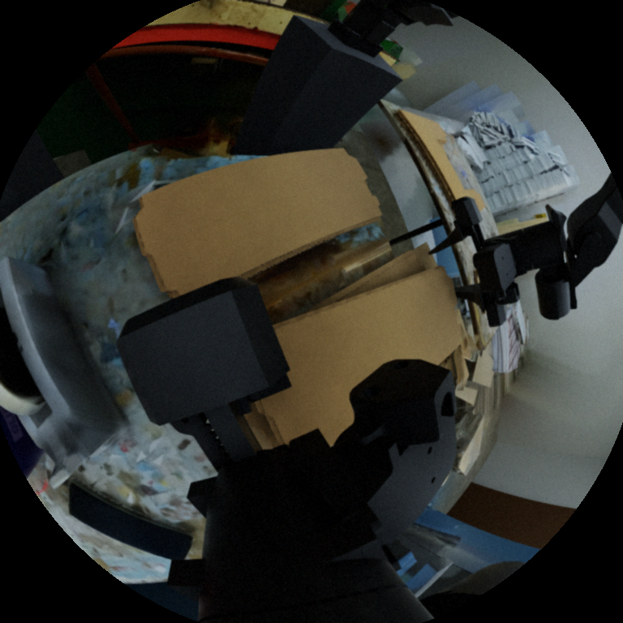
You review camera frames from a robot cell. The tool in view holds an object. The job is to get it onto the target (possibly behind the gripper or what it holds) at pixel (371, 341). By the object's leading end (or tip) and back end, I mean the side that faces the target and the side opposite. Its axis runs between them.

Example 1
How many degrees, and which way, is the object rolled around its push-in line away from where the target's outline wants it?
10° clockwise.
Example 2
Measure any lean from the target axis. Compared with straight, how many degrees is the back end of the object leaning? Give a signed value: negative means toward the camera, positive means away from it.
-2°
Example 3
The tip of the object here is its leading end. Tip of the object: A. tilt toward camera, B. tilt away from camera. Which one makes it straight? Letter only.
A
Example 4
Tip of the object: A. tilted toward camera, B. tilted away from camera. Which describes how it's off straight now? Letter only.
B
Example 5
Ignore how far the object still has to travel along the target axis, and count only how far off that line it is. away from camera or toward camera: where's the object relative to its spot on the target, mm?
away from camera, 10.1 mm
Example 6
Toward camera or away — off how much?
10.1 mm away from the camera.
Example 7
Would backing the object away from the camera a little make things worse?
Yes
